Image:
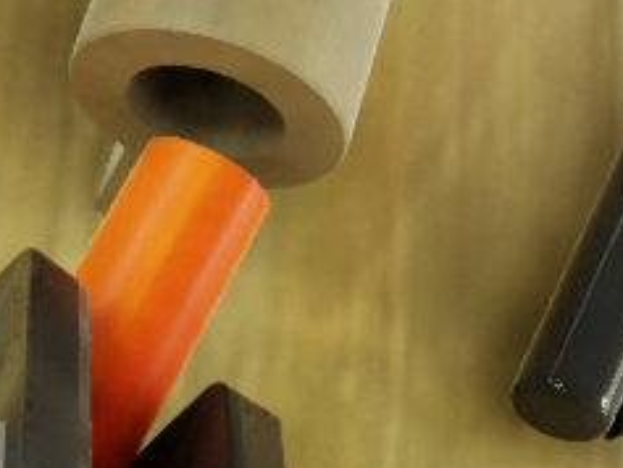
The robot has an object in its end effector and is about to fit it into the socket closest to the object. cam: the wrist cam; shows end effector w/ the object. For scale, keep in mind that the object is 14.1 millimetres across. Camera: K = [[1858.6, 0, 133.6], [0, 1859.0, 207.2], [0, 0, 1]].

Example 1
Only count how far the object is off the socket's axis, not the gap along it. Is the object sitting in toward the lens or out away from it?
out
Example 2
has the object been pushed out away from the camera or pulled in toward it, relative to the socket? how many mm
pushed out away from the camera, 2.7 mm
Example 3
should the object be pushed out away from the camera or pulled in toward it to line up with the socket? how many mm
pulled in toward the camera, 2.7 mm
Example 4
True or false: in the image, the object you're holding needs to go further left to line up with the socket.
True
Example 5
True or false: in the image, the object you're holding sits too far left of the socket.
False
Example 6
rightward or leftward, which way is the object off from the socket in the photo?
rightward
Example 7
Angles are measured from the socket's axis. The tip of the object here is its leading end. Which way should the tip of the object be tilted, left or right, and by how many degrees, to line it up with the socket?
Left, 10 degrees
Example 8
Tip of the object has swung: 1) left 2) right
2
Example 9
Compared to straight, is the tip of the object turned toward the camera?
Yes
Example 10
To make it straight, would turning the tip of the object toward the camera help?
No
